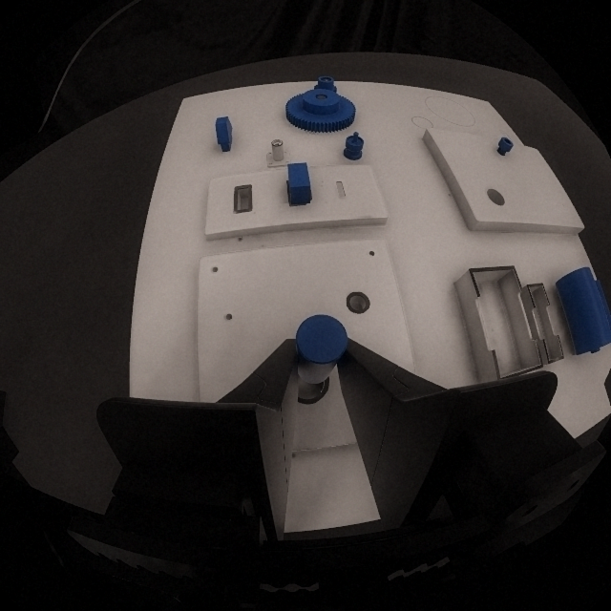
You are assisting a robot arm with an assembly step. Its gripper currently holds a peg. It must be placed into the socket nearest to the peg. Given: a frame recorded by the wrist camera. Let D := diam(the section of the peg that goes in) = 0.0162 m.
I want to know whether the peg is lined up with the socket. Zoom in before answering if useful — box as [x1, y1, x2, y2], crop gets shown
[250, 300, 350, 400]
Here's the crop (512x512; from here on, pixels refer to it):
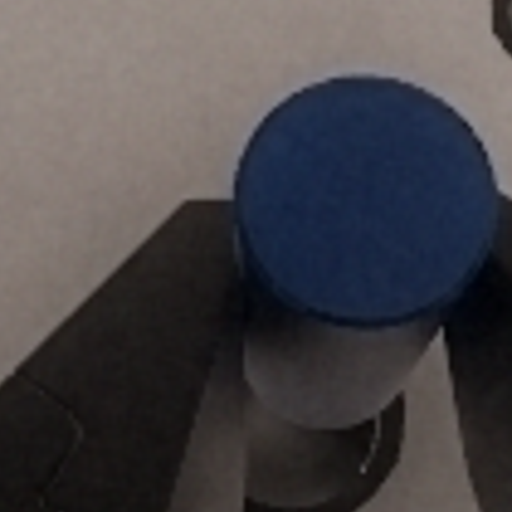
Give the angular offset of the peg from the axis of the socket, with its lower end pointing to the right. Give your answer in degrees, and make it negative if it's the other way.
-1
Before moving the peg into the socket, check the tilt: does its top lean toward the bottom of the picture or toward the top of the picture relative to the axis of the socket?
up
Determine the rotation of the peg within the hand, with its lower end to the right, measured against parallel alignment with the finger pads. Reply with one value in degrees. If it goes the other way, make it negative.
1
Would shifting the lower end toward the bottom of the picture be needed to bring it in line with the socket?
yes
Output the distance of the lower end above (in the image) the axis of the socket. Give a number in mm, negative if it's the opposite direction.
7
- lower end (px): (326, 344)
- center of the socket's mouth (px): (290, 419)
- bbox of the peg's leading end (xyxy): [238, 259, 413, 430]
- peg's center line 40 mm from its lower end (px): (354, 236)
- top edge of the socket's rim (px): (290, 330)
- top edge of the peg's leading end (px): (325, 259)
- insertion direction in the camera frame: [0.00, 0.34, 0.94]
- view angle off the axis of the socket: 5°
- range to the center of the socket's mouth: 14.1 cm
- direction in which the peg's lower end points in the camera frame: [-0.02, 0.38, 0.92]
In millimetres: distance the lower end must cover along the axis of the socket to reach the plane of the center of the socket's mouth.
Unclear when looking along the axis: about 0 to 12 mm. A look from the side would help.
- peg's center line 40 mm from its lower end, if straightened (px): (345, 261)
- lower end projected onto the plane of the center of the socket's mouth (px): (324, 351)
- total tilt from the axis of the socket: 3°
